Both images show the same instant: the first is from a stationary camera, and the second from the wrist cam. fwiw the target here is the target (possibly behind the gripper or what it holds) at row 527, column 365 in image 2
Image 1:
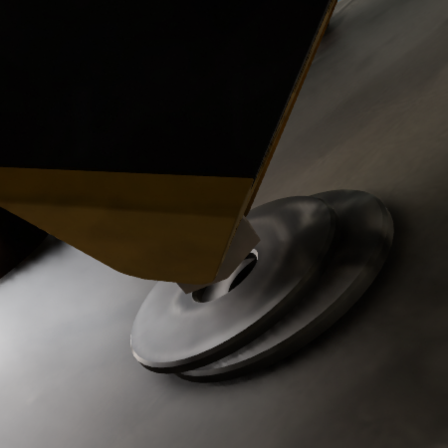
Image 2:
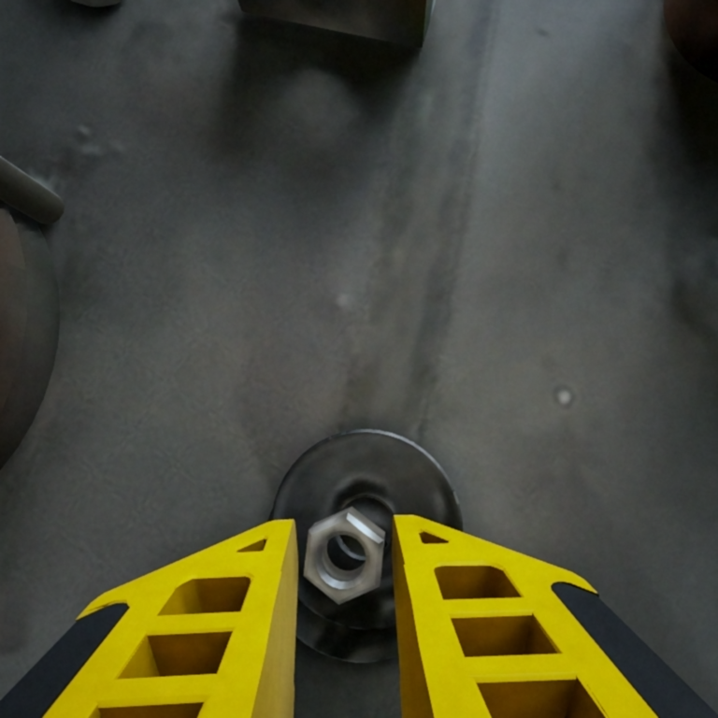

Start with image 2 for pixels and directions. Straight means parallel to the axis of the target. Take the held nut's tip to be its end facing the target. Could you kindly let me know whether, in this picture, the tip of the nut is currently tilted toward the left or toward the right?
The tip is tilted toward the right.
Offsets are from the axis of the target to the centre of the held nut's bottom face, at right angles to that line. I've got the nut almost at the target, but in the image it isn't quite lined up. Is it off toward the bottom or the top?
bottom
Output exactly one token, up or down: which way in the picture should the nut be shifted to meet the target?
up
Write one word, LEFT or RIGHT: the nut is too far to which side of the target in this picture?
LEFT
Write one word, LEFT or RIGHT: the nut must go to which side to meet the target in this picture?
RIGHT
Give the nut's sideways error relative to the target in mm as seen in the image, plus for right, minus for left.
-4 mm
